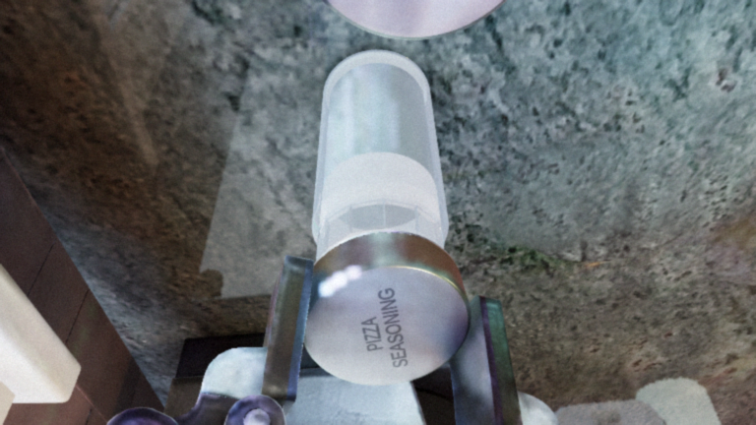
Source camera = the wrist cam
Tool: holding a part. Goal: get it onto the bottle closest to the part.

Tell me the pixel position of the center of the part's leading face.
[382, 294]

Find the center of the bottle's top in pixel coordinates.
[381, 268]

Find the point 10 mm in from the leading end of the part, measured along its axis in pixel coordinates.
[386, 319]

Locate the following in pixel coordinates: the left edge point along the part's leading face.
[302, 301]

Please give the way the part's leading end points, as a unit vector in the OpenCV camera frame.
[-0.09, -0.55, 0.83]

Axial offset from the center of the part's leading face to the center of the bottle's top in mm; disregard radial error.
11 mm

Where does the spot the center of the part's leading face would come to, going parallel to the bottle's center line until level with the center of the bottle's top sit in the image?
[381, 263]

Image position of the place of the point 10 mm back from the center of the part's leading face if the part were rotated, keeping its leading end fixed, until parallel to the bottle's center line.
[383, 325]

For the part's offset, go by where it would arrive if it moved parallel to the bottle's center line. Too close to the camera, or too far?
Too close.

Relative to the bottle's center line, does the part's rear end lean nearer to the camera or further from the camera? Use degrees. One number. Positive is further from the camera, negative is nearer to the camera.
-13

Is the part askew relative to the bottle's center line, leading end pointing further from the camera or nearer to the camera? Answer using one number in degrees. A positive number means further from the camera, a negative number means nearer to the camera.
13

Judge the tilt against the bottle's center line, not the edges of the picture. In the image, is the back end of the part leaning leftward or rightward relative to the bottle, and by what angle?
Rightward, 5°
